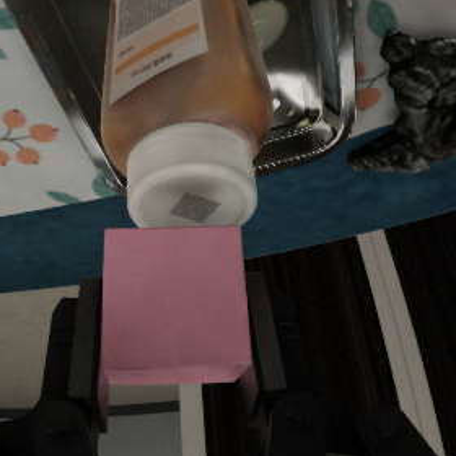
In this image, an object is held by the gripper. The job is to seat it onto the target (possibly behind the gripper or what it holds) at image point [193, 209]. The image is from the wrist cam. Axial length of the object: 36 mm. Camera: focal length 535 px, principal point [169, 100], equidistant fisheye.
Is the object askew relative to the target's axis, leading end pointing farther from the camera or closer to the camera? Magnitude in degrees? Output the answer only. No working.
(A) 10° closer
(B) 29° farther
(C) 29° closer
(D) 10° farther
A
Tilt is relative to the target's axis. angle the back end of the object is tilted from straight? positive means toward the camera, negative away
-10°
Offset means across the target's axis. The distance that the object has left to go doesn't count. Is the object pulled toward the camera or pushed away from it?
pulled
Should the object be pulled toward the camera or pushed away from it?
pushed
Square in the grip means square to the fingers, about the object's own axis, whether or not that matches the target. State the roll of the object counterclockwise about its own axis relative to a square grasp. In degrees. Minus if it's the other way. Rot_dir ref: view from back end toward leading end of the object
0
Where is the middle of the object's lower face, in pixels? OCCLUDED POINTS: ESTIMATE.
[170, 249]
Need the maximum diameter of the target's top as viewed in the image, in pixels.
130 px
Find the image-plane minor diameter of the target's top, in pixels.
76 px
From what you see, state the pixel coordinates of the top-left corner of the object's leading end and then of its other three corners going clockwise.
[102, 226], [240, 223], [227, 266], [113, 269]
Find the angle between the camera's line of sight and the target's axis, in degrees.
54°
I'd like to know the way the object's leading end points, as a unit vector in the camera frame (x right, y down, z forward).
[-0.02, -0.80, 0.61]
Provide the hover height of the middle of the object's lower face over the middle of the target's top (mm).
18 mm
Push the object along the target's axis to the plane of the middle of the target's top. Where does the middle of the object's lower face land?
[168, 197]
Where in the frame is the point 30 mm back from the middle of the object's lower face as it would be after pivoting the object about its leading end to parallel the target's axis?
[175, 349]
